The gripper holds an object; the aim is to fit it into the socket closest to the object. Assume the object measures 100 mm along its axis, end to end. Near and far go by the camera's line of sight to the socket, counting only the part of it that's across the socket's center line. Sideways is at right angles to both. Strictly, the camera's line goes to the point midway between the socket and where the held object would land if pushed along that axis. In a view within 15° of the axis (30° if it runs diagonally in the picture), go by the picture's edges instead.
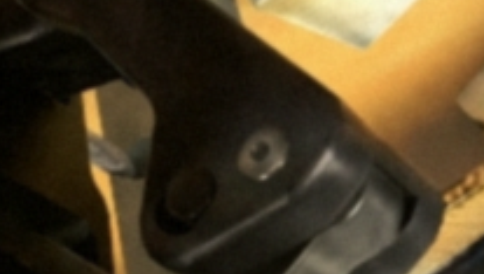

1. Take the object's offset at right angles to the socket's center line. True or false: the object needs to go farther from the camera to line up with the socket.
True

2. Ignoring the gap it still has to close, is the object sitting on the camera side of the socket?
Yes

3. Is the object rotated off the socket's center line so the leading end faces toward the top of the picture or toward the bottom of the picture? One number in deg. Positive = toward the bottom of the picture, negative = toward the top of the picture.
3

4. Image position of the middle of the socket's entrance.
[141, 158]

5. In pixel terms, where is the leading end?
[132, 173]

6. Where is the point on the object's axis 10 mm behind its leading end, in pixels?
[103, 154]

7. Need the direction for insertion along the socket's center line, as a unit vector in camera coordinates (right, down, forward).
[0.60, 0.37, 0.71]

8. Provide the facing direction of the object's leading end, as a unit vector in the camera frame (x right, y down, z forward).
[0.61, 0.43, 0.66]

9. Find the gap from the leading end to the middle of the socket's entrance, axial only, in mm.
2.6

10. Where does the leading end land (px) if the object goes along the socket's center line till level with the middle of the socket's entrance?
[139, 177]

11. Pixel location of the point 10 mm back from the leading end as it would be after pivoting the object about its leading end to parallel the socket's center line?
[104, 157]
